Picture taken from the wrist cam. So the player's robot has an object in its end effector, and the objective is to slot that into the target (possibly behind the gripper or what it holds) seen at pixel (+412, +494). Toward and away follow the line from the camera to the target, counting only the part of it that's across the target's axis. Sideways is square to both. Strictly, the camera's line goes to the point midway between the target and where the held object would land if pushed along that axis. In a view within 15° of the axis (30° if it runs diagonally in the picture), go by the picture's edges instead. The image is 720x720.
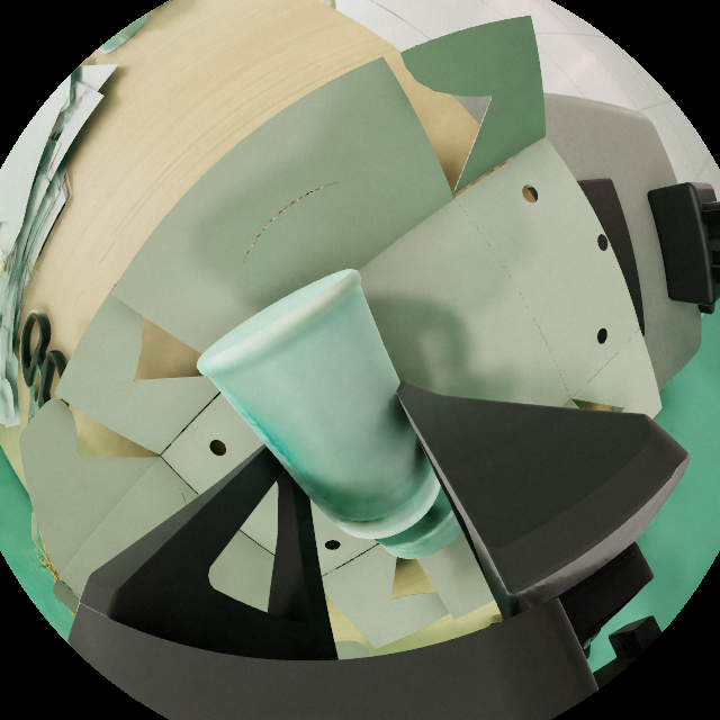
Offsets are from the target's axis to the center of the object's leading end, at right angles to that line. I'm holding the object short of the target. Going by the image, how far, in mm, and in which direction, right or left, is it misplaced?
6.1 mm, left

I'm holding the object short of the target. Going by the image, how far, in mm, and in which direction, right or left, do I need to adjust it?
6.1 mm, right

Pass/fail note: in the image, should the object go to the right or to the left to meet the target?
To the right

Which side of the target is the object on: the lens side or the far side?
the lens side

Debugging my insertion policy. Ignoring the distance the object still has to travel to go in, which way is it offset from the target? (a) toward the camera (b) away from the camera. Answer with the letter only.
a

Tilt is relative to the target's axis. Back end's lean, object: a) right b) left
a

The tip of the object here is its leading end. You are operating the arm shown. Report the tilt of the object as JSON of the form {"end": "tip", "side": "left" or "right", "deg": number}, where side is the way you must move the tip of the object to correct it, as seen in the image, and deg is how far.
{"end": "tip", "side": "right", "deg": 9}

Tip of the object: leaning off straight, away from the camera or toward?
Away

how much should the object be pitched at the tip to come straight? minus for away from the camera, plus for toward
+14°

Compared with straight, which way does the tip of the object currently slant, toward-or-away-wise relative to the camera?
Away from the camera
